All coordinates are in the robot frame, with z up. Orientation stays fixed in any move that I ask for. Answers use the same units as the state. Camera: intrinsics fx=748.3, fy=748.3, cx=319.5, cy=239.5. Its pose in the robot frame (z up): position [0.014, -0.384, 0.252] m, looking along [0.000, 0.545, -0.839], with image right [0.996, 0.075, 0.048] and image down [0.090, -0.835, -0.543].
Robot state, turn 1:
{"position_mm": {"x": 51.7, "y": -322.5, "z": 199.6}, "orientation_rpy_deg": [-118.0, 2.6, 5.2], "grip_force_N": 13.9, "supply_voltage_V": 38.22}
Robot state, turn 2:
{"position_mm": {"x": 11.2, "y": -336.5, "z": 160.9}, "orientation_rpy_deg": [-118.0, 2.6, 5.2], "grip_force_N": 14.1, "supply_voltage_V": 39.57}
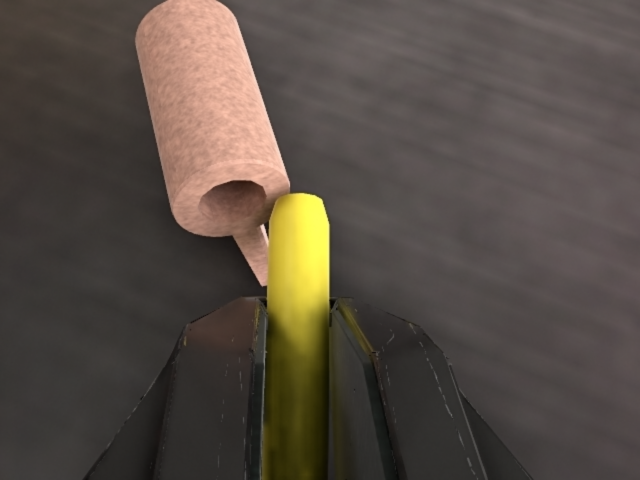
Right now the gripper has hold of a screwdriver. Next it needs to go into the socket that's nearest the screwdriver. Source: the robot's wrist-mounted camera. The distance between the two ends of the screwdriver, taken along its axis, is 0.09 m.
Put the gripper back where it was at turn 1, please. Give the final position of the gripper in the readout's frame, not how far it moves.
{"x": 51.7, "y": -322.5, "z": 199.6}

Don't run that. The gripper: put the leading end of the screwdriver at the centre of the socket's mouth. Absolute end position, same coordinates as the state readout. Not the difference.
{"x": 2.1, "y": -338.4, "z": 162.3}
